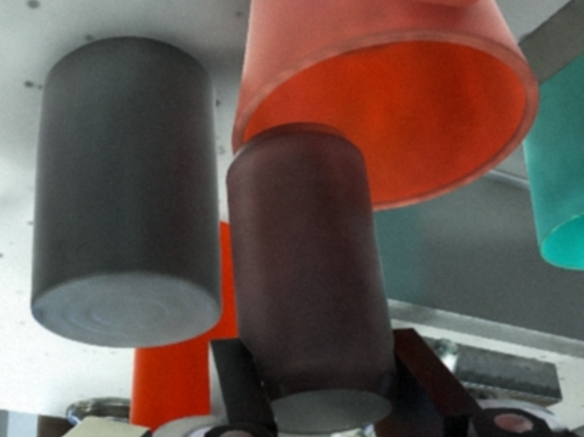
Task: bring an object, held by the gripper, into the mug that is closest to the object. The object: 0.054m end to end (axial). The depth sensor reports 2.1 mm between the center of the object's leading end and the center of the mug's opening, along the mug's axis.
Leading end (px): [293, 159]
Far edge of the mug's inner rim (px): [383, 205]
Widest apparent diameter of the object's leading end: 126 px
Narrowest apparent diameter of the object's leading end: 72 px
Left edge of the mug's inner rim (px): [244, 157]
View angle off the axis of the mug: 56°
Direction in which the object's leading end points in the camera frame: [-0.02, -0.90, 0.44]
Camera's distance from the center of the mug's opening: 18.7 cm
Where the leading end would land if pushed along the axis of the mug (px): [292, 150]
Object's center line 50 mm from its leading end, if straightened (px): [314, 394]
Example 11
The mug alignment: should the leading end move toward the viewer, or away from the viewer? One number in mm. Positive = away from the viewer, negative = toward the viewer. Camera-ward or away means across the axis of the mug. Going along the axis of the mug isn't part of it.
-0.1
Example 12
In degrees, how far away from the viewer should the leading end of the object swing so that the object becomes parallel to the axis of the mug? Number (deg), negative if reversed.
-1
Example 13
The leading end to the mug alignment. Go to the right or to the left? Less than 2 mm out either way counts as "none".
Right
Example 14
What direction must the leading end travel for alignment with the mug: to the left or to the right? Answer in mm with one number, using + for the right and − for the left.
+17.3
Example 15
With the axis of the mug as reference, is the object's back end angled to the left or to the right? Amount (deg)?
Right, 1°
